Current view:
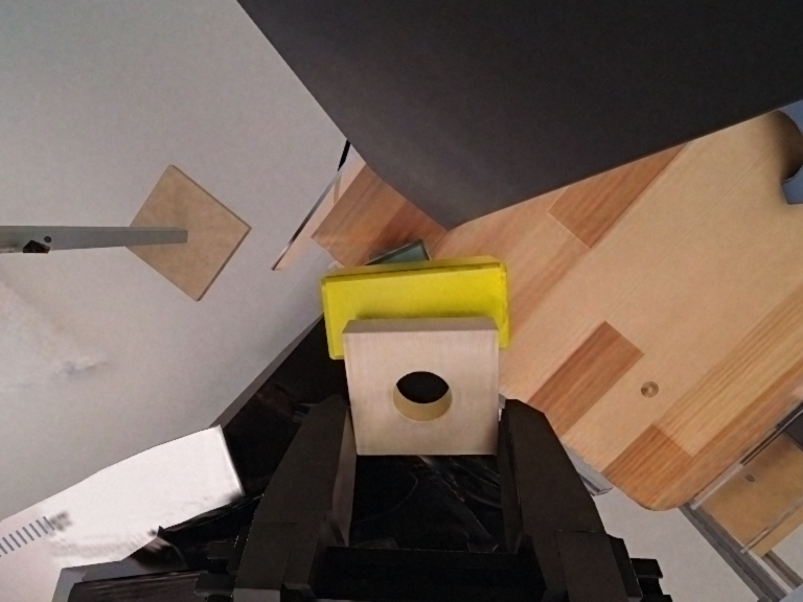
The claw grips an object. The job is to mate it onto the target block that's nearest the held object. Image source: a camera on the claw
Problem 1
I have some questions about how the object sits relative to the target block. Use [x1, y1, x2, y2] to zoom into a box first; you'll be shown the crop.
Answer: [240, 140, 580, 480]
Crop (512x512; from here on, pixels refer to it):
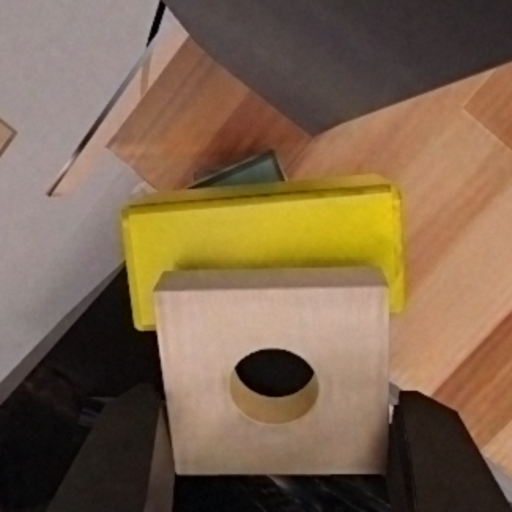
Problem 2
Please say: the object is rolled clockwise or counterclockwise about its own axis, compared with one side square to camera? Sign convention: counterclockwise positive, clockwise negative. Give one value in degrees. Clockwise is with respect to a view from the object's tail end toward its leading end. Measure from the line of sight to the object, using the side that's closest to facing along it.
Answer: 5.0
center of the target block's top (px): (262, 260)
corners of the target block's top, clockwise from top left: (117, 207), (400, 182), (407, 314), (133, 333)
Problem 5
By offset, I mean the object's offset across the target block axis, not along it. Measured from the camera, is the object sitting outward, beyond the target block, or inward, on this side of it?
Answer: Outward
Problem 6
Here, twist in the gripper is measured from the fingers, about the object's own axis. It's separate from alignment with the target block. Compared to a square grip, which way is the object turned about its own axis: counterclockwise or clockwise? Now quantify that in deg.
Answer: counterclockwise, 1.3°
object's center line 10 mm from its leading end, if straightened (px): (275, 378)
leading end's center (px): (276, 359)
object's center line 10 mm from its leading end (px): (274, 386)
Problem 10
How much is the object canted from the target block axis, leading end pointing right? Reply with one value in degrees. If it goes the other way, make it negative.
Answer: 0.3
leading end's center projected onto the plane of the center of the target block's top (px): (276, 349)
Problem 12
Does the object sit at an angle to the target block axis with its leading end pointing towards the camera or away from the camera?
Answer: towards
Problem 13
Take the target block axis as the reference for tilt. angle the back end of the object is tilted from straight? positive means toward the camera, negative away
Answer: -9.4°
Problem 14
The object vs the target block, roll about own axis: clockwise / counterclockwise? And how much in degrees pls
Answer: clockwise, 2.1°
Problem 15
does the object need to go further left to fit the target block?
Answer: yes
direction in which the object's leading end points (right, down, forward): [0.07, -0.34, 0.94]
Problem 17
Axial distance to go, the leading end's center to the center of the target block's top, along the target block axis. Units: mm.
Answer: Unclear from nearly end-on: probably 0 to 11 mm. A look from the side would help.
